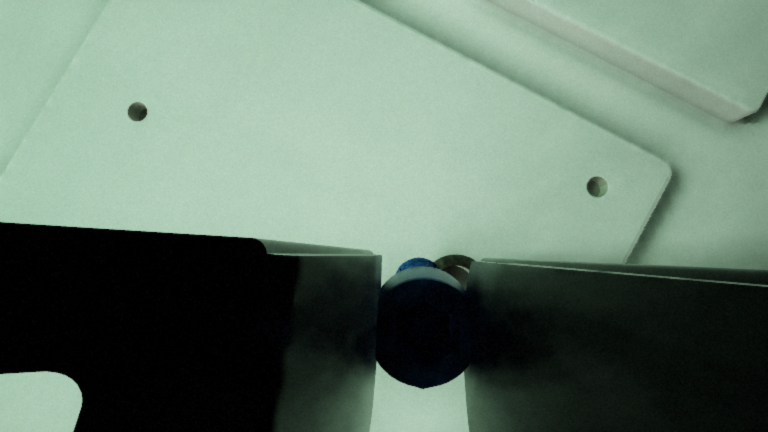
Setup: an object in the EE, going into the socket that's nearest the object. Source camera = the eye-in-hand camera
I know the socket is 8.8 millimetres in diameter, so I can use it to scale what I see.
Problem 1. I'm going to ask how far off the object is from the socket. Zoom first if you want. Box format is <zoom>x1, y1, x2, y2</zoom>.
<zoom>310, 200, 490, 380</zoom>
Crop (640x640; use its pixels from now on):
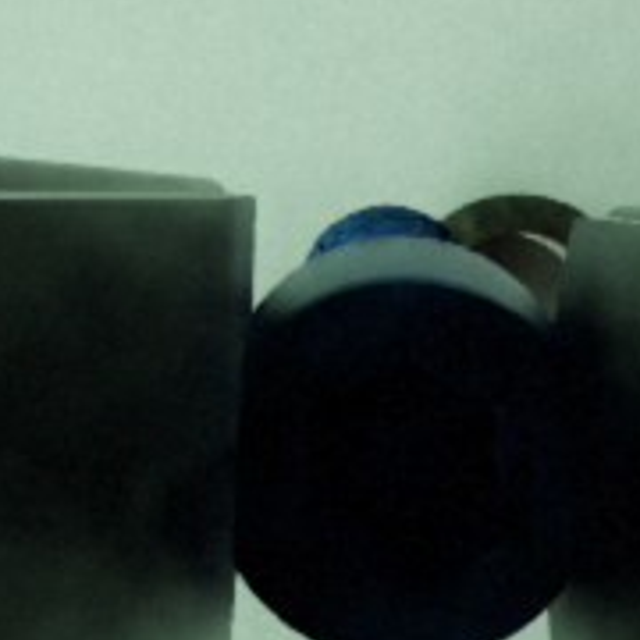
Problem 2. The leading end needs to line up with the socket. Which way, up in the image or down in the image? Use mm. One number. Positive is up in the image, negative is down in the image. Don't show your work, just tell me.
-1.7
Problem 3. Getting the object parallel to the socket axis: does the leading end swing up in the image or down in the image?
down
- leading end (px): [387, 290]
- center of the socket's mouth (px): [518, 320]
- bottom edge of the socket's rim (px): [519, 408]
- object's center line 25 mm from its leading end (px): [397, 442]
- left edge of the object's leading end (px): [297, 290]
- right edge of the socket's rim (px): [606, 320]
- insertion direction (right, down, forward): [0.05, 0.09, 0.99]
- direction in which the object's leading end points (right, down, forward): [0.05, -0.08, 1.00]
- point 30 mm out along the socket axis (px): [586, 356]
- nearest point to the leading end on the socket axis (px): [534, 328]
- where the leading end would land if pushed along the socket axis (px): [384, 285]
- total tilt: 10°
